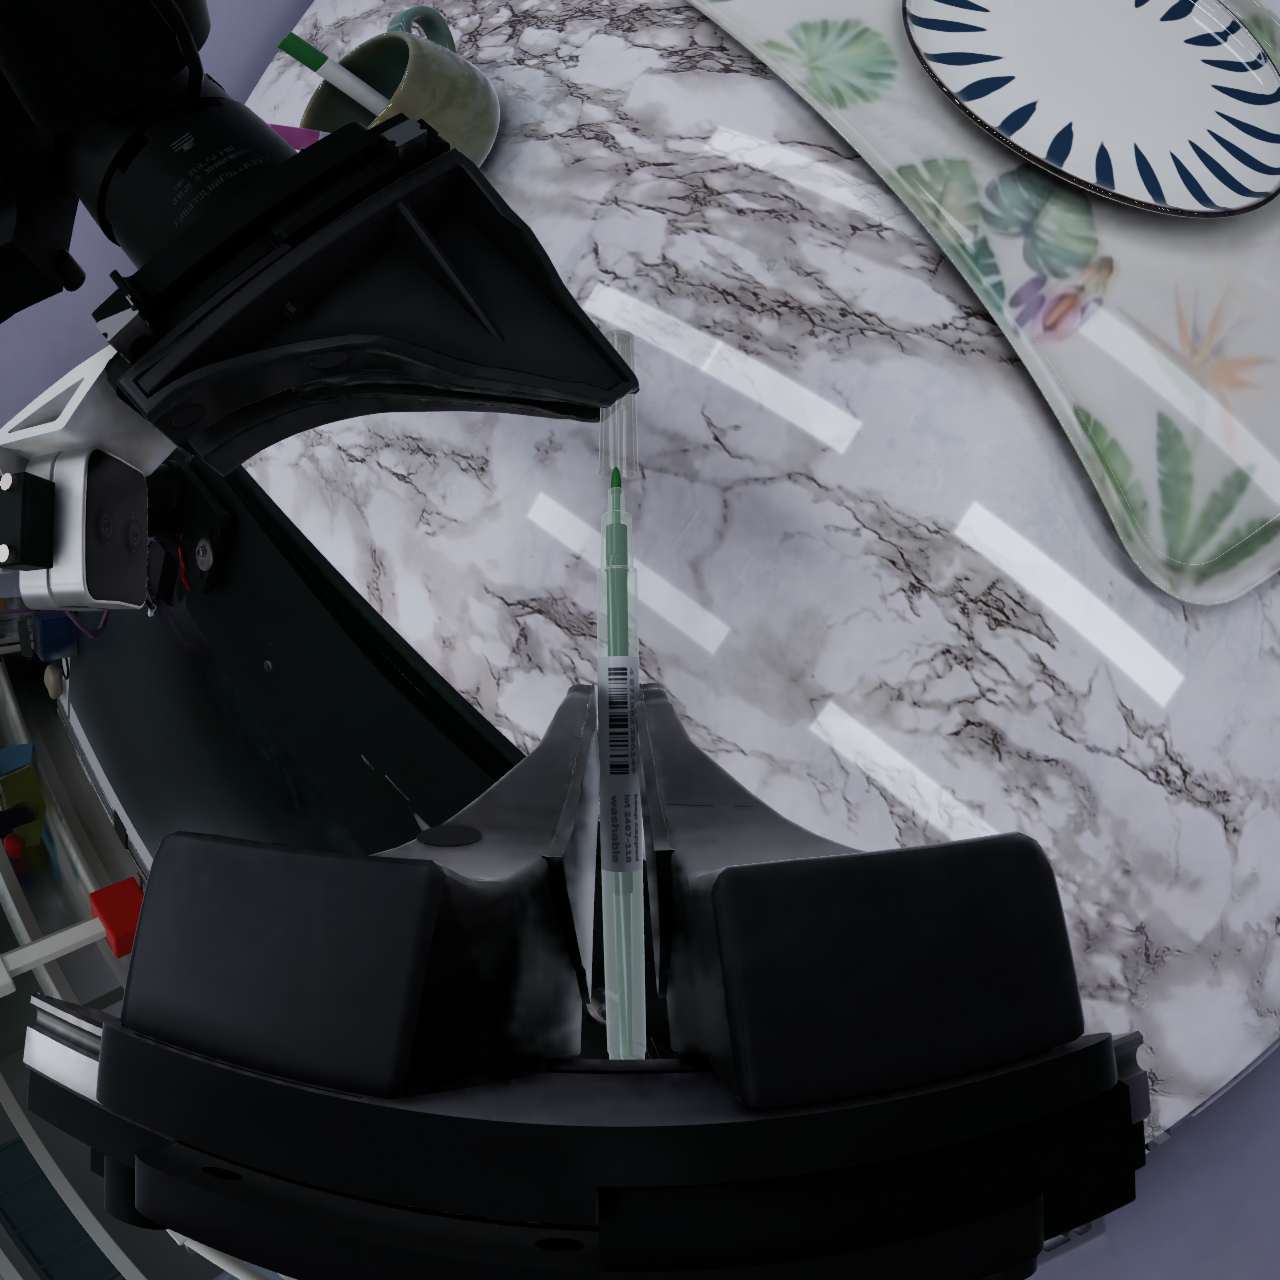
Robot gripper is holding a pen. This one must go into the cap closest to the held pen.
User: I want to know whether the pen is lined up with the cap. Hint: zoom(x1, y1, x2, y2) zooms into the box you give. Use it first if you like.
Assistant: zoom(530, 440, 660, 570)
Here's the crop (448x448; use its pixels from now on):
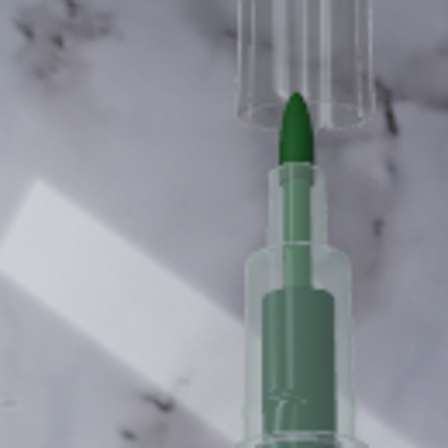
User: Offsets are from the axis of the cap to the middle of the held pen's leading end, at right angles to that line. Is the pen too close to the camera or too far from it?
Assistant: Too close
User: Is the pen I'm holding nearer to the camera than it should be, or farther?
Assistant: It's nearer than it should be.
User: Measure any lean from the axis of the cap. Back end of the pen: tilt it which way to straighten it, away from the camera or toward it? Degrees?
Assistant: Away from the camera, 8°
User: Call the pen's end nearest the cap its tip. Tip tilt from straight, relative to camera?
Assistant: 8° away from the camera.
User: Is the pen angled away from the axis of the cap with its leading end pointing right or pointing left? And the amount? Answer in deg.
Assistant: 0°
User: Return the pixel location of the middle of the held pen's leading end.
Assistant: [296, 92]
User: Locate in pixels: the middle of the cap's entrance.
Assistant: [305, 116]
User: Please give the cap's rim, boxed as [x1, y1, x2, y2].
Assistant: [249, 102, 360, 129]
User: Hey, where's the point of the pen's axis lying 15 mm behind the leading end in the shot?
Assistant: [298, 285]
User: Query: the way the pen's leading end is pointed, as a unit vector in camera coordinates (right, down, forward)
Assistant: [-0.02, -0.99, 0.14]
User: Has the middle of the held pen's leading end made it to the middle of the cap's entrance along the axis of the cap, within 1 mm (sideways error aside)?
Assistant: yes
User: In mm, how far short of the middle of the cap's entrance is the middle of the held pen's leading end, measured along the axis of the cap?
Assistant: 0.2 mm
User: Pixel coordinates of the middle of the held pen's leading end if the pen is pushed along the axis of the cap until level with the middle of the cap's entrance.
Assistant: [296, 89]
